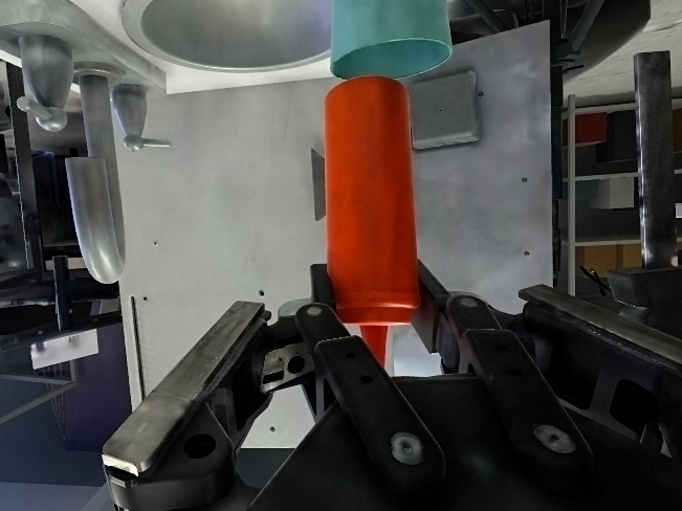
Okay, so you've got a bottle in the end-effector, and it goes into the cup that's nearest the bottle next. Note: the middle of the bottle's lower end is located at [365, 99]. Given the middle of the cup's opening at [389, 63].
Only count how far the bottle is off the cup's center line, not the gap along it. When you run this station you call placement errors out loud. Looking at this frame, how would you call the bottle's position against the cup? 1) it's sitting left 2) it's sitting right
1
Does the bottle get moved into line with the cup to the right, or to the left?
right
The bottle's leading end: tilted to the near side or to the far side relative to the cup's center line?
far side
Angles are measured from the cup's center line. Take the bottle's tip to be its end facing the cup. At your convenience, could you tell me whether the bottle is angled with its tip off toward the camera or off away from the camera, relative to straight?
Away
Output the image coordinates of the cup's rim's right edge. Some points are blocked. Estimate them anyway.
[449, 54]
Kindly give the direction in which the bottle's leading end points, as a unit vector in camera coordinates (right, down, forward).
[0.00, -0.98, 0.21]
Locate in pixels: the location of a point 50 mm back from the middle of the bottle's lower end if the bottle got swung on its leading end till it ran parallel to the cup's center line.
[371, 218]
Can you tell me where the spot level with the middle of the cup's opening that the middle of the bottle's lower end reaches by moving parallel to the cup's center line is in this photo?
[363, 67]
